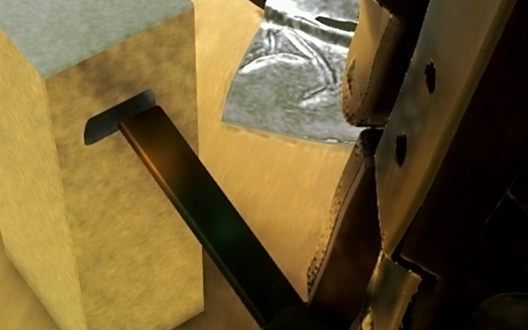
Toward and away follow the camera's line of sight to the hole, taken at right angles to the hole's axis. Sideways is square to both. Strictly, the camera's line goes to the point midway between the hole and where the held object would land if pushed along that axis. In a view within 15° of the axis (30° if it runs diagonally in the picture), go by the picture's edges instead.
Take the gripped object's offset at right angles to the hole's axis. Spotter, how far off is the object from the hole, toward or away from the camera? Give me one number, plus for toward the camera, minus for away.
+0.8 mm
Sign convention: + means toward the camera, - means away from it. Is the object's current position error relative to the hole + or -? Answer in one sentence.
The error is +.
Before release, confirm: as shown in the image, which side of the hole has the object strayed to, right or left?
Right
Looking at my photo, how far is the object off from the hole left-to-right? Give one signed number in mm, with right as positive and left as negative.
+2.3 mm
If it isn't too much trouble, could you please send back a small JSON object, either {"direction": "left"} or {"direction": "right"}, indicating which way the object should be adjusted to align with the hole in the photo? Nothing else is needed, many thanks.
{"direction": "left"}
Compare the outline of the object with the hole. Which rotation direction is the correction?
Counterclockwise
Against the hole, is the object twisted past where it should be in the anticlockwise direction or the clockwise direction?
clockwise
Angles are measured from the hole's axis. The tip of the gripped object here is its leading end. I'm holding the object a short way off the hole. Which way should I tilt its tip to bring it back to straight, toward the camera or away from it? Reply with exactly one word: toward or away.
away
